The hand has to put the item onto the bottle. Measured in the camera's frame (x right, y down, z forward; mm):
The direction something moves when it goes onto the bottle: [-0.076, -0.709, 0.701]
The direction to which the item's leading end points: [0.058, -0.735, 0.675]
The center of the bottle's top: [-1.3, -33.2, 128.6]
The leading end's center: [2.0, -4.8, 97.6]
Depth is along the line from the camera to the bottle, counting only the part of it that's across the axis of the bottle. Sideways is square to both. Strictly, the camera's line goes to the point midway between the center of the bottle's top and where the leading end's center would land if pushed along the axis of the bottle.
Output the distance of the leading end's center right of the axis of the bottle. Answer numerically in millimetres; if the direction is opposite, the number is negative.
0.3

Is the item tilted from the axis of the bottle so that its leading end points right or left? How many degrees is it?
Right, 7.8°

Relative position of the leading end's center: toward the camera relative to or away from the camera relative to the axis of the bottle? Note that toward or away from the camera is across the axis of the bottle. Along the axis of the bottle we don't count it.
Toward

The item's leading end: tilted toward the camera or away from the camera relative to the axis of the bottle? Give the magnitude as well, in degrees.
Toward, 1.2°
